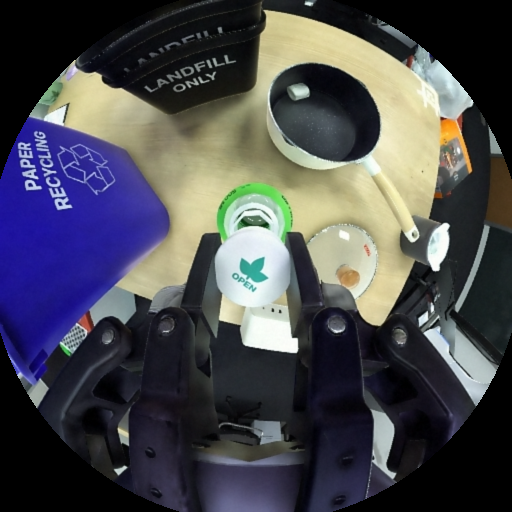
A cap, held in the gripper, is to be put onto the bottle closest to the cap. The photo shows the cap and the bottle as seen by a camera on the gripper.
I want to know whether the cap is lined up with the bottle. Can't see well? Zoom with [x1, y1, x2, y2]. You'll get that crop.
[180, 180, 320, 320]
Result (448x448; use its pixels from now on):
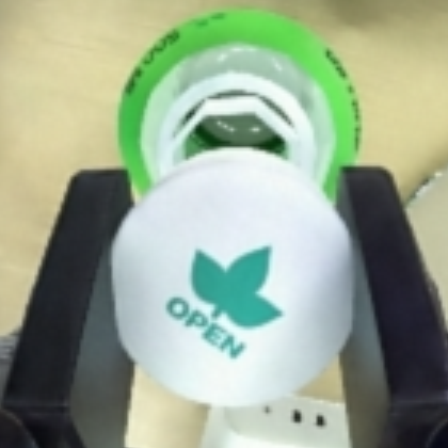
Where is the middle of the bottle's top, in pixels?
[233, 172]
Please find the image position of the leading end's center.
[236, 250]
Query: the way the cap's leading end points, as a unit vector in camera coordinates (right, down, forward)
[0.01, -0.21, 0.98]
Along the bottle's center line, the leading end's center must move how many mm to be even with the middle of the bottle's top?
Hard to tell from nearly end-on: roughly 12 to 24 mm. A look from the side would settle it.
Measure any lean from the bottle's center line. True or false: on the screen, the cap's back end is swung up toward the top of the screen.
True
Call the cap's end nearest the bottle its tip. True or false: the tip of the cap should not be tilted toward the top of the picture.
False
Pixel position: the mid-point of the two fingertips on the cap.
[234, 220]
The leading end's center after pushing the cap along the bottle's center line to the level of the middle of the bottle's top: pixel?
[238, 215]
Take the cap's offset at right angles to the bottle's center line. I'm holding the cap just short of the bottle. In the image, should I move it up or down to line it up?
up
